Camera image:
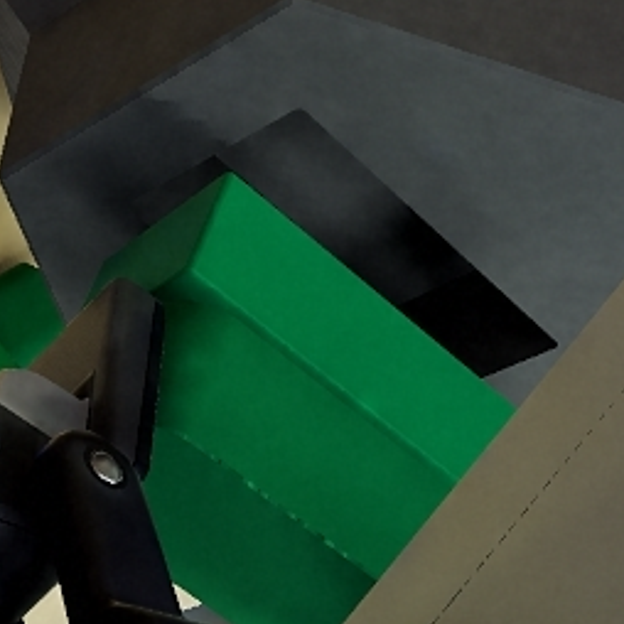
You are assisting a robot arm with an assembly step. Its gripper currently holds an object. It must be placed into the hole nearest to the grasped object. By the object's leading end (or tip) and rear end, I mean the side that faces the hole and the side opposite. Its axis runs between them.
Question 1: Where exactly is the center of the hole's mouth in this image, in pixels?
(351, 278)

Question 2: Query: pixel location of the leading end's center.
(323, 347)

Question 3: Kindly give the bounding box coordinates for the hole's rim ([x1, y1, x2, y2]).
[124, 106, 560, 415]

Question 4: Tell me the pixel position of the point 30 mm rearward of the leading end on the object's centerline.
(270, 509)

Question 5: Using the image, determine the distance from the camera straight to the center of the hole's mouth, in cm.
23.9 cm

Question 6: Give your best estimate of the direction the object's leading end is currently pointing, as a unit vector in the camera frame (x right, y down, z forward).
[0.25, -0.70, 0.66]

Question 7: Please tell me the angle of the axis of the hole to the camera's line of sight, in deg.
50°

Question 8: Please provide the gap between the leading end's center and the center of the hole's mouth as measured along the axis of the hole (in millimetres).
13.5 mm

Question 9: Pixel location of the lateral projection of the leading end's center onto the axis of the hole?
(348, 348)

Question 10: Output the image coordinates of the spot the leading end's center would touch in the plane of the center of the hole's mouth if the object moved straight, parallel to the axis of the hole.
(327, 277)

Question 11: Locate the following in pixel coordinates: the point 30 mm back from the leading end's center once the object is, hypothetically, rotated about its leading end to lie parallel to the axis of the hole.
(314, 523)

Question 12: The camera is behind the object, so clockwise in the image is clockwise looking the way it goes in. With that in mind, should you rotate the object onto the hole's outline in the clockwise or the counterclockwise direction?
Rotate it in the clockwise direction.

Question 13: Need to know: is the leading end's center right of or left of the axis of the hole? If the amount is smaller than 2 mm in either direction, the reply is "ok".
Left

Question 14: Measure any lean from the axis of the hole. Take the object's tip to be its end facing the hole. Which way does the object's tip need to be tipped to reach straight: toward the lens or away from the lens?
Toward the lens, by 4°.

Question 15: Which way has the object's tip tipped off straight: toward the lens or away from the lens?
Away from the lens, by 4°.

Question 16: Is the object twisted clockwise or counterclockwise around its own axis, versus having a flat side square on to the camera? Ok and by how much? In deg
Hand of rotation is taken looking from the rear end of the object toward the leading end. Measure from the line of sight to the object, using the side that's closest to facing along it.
Clockwise, 30°

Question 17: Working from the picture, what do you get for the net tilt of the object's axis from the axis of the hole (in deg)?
12°
